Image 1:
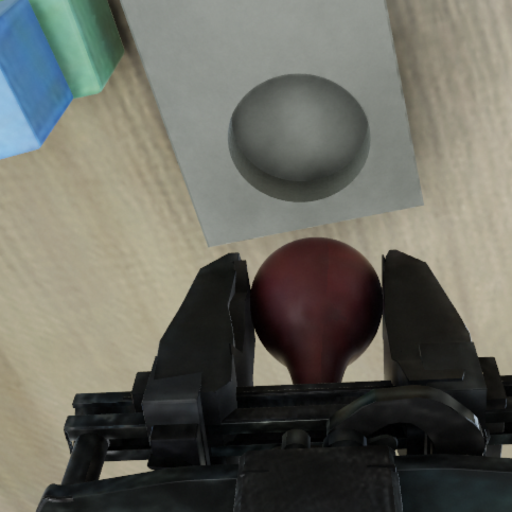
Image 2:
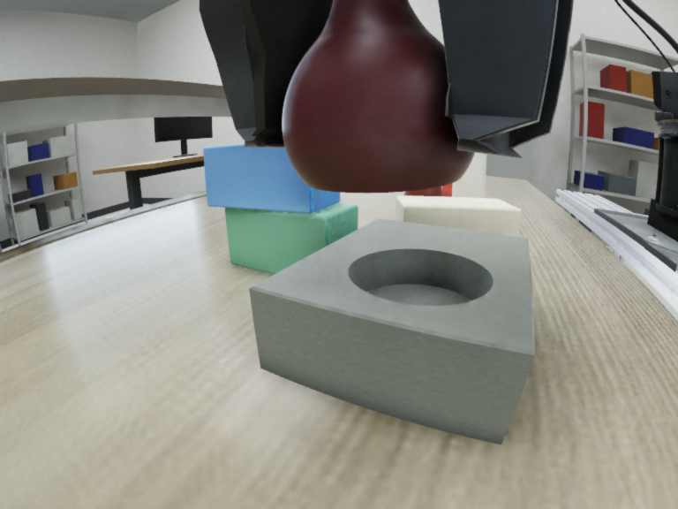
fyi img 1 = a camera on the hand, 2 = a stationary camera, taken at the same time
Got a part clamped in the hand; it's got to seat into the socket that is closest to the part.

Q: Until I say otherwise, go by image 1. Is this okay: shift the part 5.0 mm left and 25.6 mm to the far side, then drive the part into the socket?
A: No. That move goes the wrong way. Tilt the part's back end 7 degrees to the near side, pivoting on its leading end. Move the part 5.0 mm left and 25.6 mm to the near side. Then slide it straight in.
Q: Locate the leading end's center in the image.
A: x=316, y=278
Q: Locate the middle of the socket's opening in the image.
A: x=299, y=140
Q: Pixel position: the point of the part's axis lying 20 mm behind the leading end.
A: x=316, y=336
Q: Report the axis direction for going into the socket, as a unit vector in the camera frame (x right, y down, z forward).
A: [-0.02, -0.50, 0.87]
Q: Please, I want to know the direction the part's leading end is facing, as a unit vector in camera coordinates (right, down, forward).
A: [-0.02, -0.59, 0.81]
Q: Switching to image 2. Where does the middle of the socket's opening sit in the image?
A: x=421, y=271
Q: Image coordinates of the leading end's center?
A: x=383, y=173
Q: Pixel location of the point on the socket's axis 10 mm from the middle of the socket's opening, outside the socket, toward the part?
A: x=423, y=235
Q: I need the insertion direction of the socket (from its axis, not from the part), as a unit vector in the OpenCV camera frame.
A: [0.01, 0.94, 0.33]
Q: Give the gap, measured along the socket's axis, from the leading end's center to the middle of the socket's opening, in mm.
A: 27.6
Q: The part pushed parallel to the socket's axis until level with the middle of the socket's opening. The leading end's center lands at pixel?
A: x=379, y=314
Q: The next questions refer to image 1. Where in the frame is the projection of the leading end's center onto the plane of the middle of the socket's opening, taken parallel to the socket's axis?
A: x=316, y=221
